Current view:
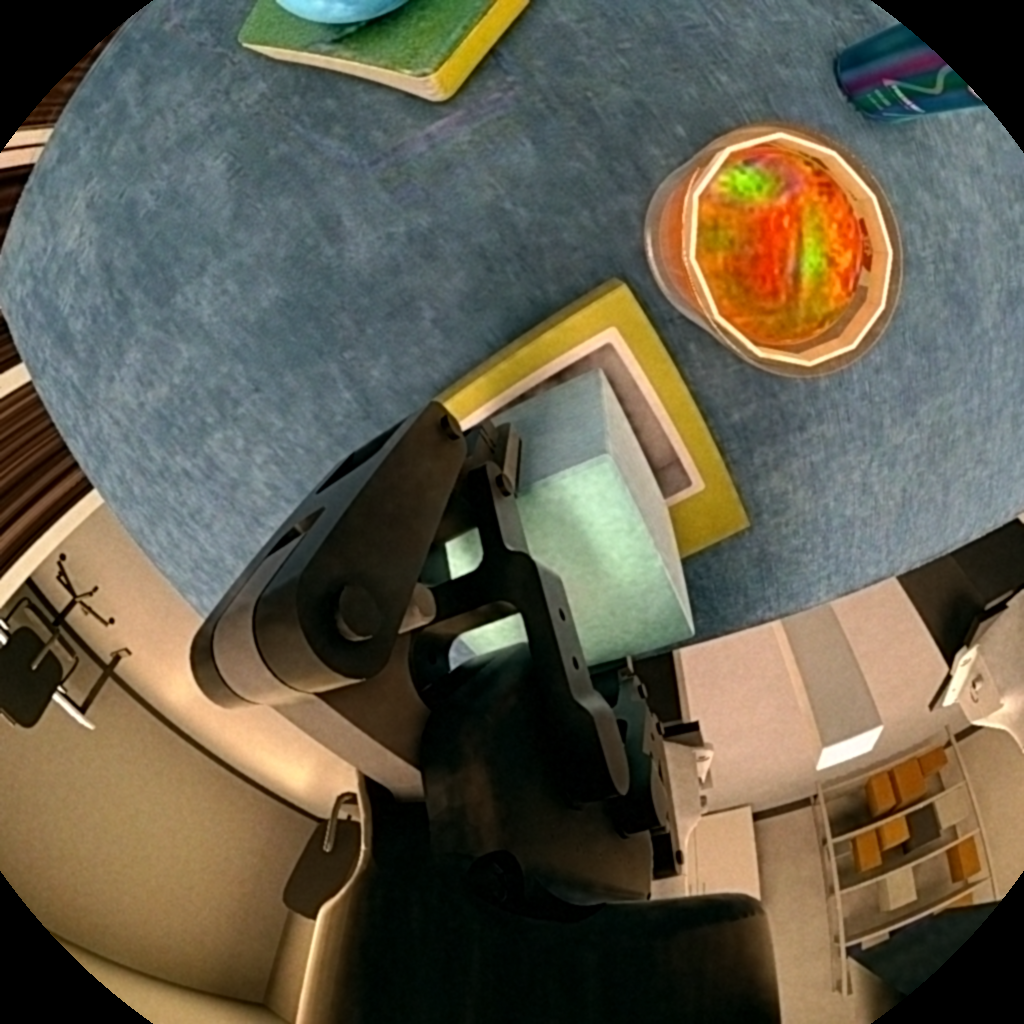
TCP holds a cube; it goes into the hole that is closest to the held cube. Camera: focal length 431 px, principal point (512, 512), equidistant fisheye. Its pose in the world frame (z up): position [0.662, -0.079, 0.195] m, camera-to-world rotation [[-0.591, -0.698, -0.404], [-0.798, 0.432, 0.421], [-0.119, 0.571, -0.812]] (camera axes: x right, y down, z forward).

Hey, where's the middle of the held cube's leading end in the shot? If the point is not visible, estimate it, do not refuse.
(558, 475)

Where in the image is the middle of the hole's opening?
(578, 460)

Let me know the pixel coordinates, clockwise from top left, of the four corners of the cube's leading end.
(441, 444), (598, 363), (667, 508), (526, 561)

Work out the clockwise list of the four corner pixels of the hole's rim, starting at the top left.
(454, 438), (609, 338), (693, 485), (552, 554)

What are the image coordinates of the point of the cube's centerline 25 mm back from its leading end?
(555, 510)

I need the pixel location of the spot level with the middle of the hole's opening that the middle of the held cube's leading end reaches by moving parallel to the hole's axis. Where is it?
(558, 474)

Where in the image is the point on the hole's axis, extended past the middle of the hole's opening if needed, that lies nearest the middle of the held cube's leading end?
(578, 462)

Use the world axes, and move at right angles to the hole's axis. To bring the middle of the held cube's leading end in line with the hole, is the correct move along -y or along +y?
-y

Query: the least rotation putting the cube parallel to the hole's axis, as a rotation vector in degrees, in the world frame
[1, 0, 0]

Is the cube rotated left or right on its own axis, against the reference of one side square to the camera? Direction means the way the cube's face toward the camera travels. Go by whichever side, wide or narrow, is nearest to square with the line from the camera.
Left

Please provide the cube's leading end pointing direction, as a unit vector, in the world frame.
[0.00, -0.01, -1.00]

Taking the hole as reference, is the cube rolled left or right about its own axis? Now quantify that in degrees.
Right, 5°

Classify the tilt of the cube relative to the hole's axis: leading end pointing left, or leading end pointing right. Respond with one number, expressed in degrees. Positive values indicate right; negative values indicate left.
1

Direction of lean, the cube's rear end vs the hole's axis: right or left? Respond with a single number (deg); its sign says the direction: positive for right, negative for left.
-1

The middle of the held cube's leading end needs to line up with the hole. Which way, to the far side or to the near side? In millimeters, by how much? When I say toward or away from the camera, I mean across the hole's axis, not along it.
Near side, 6.5 mm

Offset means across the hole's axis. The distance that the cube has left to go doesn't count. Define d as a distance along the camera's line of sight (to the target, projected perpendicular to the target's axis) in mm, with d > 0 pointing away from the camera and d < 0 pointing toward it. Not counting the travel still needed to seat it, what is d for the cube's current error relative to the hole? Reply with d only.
6.5
